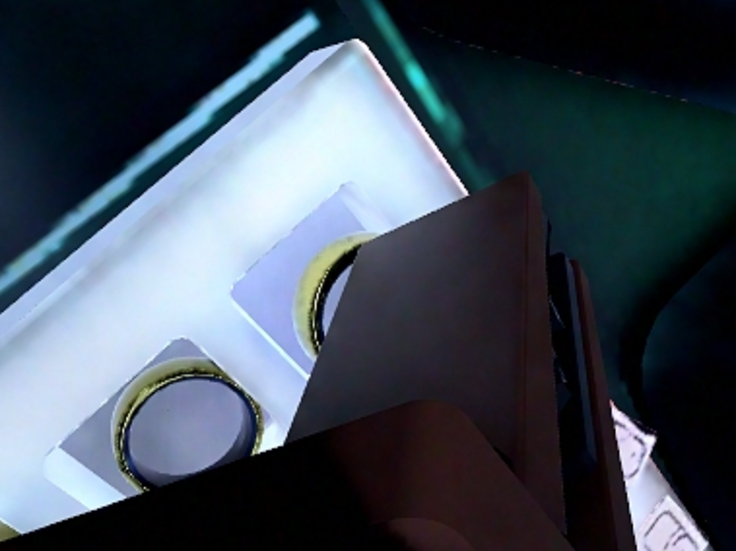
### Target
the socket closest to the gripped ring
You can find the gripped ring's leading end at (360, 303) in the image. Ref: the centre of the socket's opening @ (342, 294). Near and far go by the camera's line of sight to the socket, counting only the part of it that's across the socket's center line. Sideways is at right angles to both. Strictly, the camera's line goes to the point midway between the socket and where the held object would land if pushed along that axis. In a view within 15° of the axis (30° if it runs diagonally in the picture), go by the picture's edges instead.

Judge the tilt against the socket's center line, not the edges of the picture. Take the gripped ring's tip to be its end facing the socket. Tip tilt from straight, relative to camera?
5.0° toward the camera.
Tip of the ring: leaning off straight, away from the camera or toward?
Toward
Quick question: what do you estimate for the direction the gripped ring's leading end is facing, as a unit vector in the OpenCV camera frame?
[-0.55, -0.23, 0.81]
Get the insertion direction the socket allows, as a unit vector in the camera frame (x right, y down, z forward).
[-0.48, -0.20, 0.85]
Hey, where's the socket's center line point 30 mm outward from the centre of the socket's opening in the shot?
(426, 338)
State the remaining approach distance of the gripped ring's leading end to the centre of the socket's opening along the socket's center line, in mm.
7 mm
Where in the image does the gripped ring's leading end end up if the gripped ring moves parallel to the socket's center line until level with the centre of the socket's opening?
(344, 295)
